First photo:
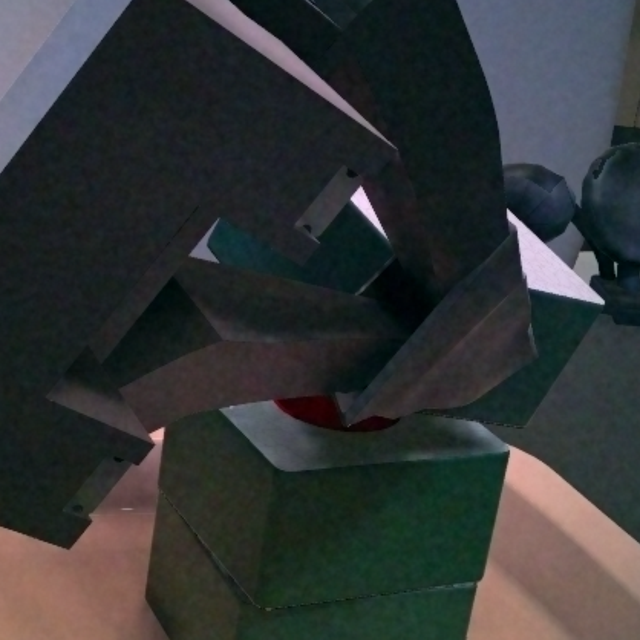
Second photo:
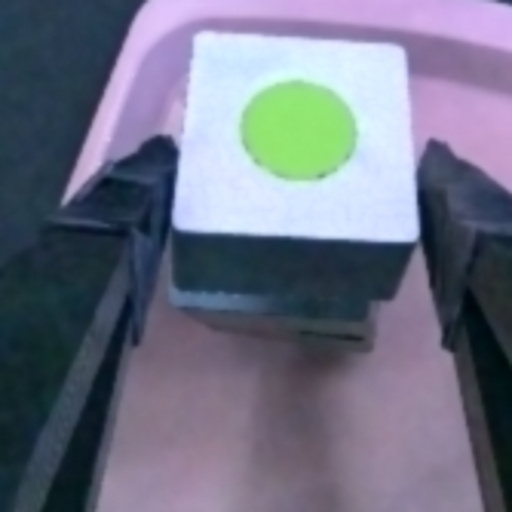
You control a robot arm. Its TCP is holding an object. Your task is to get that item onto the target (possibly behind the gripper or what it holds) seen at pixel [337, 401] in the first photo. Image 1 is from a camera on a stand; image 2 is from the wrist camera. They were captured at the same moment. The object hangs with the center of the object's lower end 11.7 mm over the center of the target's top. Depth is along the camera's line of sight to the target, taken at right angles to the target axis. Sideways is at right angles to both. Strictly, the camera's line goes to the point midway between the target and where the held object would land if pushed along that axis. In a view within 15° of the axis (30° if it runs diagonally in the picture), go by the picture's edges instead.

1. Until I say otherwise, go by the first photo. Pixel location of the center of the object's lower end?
[362, 336]
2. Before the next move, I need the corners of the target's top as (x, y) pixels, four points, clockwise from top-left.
[167, 355], [383, 343], [518, 449], [280, 471]
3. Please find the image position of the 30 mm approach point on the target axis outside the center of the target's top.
[370, 200]
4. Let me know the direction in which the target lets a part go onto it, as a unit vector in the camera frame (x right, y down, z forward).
[-0.12, 0.93, 0.35]
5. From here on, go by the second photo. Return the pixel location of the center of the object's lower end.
[288, 195]
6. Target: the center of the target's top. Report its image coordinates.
[275, 209]
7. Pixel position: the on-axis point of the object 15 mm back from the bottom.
[295, 149]
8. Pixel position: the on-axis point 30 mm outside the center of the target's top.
[244, 161]
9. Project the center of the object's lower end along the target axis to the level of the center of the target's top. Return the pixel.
[297, 212]
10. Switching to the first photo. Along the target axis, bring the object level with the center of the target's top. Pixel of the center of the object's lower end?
[349, 413]
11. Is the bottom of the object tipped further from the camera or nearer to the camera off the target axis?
further
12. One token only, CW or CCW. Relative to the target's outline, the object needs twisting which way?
CW
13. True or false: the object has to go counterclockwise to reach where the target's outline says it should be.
False.
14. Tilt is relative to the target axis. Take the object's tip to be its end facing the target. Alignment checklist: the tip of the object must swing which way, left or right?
right
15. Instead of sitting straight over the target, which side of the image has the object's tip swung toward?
Left
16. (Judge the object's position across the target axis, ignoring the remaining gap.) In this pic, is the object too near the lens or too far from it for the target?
Too near
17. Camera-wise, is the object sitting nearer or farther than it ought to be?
nearer
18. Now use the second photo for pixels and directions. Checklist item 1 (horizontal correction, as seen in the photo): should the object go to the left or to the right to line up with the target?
Left
